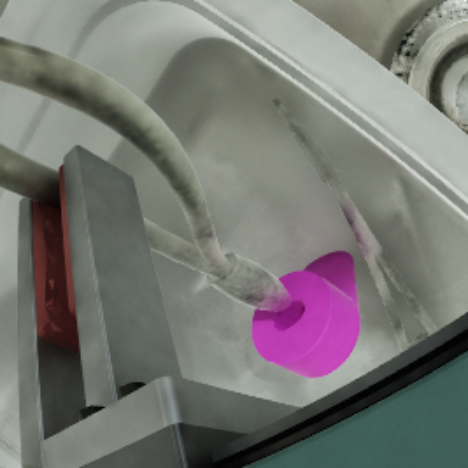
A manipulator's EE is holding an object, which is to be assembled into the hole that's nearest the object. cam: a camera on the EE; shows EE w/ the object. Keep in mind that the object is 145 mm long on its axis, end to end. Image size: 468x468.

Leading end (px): [283, 303]
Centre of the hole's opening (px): [289, 315]
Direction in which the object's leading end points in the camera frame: [0.69, 0.42, 0.58]
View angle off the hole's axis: 43°
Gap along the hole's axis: 9.8 mm
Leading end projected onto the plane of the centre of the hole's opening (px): [300, 313]
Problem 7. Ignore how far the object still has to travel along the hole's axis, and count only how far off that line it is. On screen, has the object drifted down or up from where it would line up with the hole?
Up
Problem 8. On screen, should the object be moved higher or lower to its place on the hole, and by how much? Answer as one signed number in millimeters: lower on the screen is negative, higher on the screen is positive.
-2.7 mm
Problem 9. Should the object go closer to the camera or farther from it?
Farther
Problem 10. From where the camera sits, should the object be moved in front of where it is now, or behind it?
behind
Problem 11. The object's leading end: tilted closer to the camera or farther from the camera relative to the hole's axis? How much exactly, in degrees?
Farther, 6°
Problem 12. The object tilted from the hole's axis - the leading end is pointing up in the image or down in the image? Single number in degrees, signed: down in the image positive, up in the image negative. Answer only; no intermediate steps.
-1
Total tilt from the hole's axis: 6°
